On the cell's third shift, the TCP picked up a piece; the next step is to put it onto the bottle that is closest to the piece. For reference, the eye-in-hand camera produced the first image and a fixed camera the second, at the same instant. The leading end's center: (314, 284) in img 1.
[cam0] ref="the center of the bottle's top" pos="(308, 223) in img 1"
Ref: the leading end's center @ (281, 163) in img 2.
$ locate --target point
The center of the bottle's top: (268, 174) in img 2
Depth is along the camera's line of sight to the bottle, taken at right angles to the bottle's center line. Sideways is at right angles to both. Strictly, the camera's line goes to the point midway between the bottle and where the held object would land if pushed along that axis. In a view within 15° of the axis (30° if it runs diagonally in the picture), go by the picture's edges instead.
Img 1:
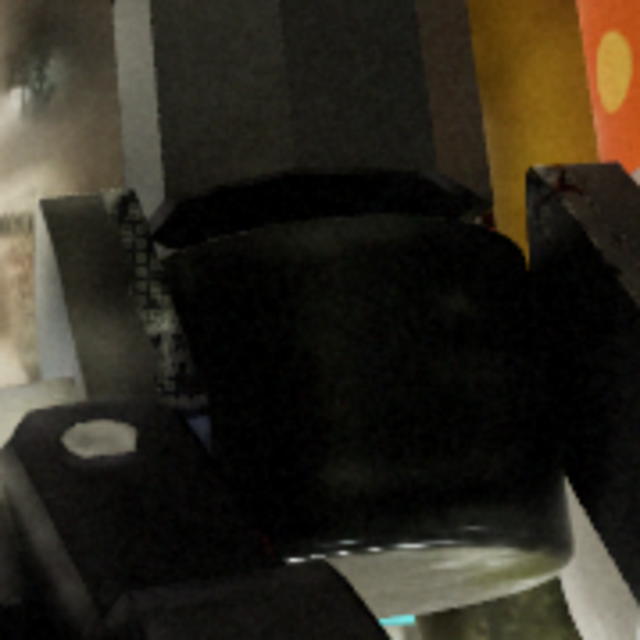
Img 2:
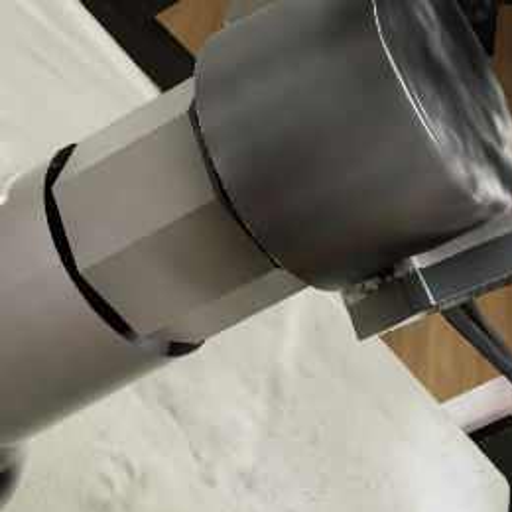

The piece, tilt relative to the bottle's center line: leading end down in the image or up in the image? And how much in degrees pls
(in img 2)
up, 3°
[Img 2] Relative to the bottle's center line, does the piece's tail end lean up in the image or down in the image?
down
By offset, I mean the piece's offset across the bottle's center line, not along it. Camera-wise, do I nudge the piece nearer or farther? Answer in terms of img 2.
farther
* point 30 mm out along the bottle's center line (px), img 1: (349, 607)
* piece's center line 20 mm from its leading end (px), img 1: (352, 532)
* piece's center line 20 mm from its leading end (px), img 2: (426, 95)
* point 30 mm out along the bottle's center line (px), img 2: (474, 62)
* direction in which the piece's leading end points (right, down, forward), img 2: [-0.89, 0.36, 0.27]
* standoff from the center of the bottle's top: 4 mm
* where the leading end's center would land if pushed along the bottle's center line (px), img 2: (255, 178)
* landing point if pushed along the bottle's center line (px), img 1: (309, 236)
